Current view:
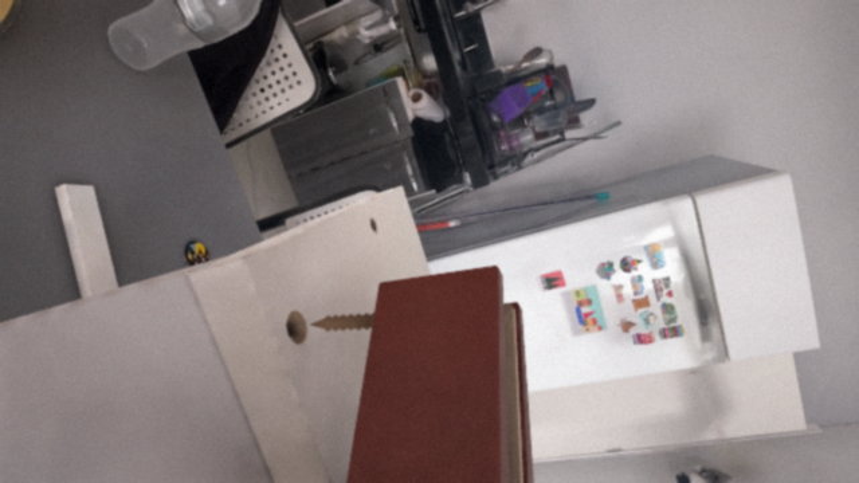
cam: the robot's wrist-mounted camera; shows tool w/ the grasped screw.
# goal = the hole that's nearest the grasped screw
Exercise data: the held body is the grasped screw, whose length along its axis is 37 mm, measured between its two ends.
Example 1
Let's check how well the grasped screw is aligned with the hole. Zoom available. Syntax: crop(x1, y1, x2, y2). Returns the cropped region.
crop(240, 240, 400, 400)
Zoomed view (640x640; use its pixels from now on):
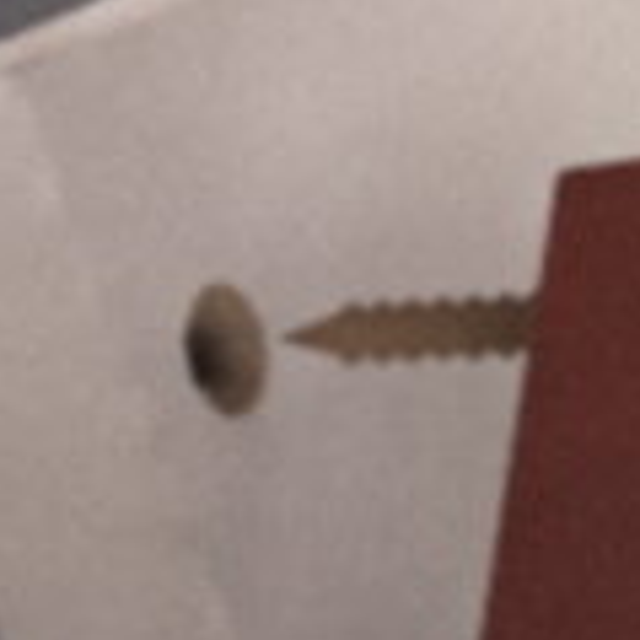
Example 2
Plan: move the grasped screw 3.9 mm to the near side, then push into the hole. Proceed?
Not yet. That move goes the wrong way. Tilt the grasped screw's tail end 8° toward the top of the picture, pivoting on its leading end. Move the grasped screw 3.9 mm to the far side. Then slide it straight in.
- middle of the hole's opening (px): (227, 350)
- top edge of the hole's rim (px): (216, 292)
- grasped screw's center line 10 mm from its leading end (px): (441, 329)
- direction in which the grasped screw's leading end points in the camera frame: [-0.94, 0.10, 0.32]
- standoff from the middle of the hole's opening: 5.8 mm
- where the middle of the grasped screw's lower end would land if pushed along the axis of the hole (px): (185, 359)
